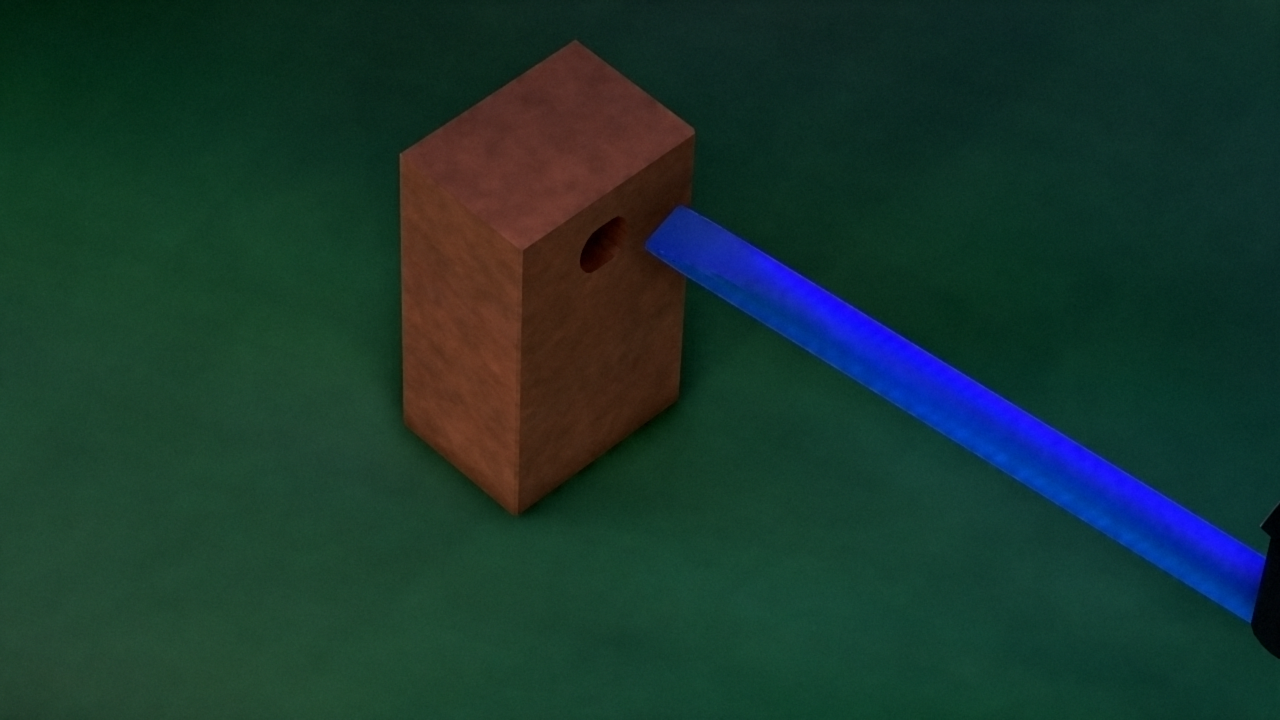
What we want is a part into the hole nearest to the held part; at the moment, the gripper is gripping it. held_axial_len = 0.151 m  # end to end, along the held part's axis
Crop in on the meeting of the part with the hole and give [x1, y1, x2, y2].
[490, 20, 820, 350]
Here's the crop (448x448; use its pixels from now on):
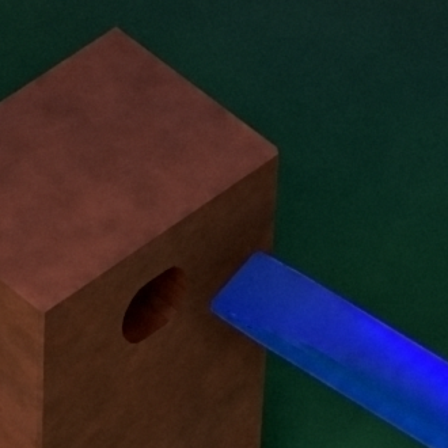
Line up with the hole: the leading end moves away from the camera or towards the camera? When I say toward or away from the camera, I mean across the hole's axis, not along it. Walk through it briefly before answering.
Leading end at [232, 279], hole at [154, 305]
Gap along the axis ≈ 6.9 mm
Pushed straight in, it lands at [186, 243]
Its miss has a component of 13.0 px towards the camera
Scale that way ≈ 4.6 px/mm
Offset = 13.0 / 4.6 = 2.8 mm
Answer: Away
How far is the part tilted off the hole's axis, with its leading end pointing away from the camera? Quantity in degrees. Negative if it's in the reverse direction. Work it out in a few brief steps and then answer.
If it were straight, the part would be seen about 62° from end-on
It's seen about 65° from end-on
Its back end leans 65 - 62 = 3° away from the camera, so its leading end points towards the camera
Answer: -3
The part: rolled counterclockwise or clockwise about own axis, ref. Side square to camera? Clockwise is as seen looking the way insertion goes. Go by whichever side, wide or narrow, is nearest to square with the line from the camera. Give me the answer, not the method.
Clockwise
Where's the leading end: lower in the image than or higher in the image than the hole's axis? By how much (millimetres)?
7.1 mm higher
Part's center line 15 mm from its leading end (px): [347, 349]
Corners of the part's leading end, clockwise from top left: [257, 247], [258, 254], [208, 311], [207, 304]
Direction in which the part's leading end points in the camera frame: [-0.77, -0.49, 0.40]
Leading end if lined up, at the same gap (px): [201, 341]
